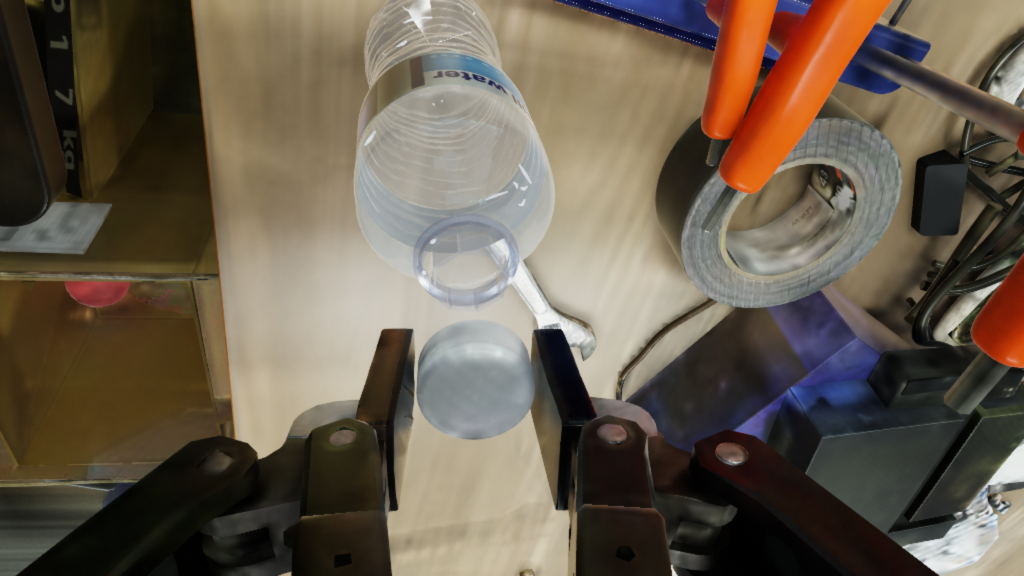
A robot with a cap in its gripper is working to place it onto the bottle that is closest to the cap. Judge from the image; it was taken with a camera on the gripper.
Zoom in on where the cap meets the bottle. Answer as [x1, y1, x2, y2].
[340, 240, 590, 490]
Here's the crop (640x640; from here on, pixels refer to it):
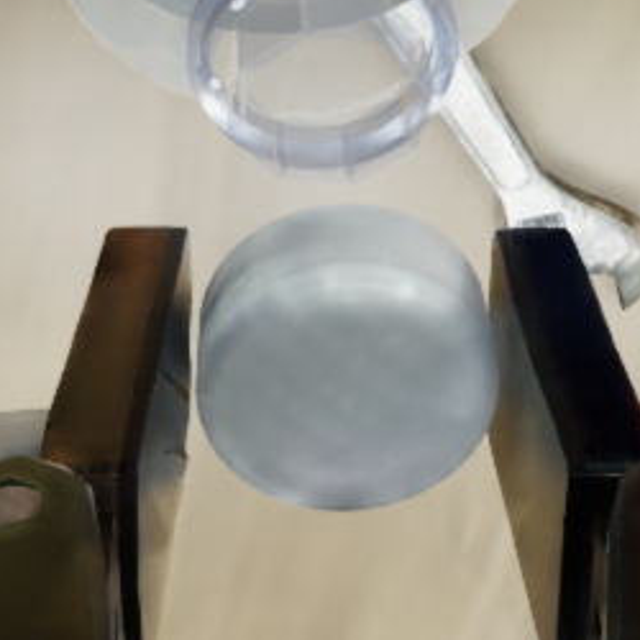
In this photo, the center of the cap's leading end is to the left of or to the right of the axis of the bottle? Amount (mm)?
1.4 mm left
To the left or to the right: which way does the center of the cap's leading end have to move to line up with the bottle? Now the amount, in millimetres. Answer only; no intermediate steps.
1.4 mm right
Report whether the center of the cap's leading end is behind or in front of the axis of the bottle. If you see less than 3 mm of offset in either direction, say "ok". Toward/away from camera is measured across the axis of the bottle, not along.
ok
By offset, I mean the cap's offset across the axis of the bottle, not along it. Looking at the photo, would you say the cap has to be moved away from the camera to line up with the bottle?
No
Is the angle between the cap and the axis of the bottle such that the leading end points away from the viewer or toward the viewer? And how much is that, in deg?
9° away
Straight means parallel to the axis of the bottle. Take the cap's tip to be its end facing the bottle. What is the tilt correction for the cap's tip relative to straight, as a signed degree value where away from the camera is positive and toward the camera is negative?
-9°
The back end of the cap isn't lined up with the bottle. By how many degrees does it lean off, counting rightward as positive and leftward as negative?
-3°
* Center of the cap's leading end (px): (343, 327)
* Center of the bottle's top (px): (330, 109)
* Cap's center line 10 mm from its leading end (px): (346, 398)
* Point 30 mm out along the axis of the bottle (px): (358, 317)
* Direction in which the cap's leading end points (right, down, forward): [-0.07, -0.50, 0.86]
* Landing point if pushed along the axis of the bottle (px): (319, 127)
